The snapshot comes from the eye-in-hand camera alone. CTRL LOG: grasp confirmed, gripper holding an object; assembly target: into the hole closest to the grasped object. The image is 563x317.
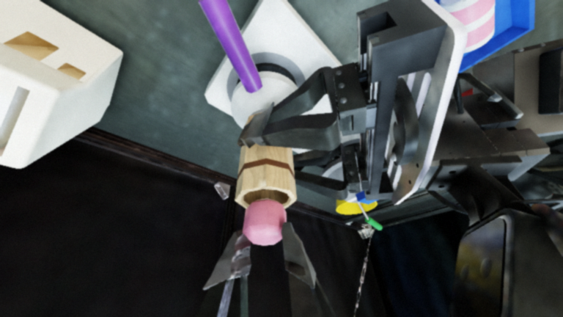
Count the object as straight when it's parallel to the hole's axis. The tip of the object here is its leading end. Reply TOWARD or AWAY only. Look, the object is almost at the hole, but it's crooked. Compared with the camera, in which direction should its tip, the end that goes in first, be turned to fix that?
TOWARD
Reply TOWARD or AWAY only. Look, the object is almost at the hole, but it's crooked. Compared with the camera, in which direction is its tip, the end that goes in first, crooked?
AWAY
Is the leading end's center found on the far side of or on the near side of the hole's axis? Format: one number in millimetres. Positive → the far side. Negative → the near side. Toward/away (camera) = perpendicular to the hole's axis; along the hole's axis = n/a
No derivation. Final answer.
+2
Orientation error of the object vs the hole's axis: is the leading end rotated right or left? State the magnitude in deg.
Right, 2 degrees
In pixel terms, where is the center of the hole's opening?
(266,200)
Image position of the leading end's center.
(266,205)
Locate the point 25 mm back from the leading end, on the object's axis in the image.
(264,240)
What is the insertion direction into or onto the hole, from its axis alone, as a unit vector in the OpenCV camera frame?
[-0.04, -0.80, 0.60]
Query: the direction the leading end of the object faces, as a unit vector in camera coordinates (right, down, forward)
[-0.01, -0.72, 0.69]
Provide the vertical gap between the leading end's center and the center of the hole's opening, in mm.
3 mm
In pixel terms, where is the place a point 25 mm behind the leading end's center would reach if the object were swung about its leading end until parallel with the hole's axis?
(266,241)
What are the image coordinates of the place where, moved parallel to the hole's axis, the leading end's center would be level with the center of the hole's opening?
(266,201)
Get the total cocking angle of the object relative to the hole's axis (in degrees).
7 degrees
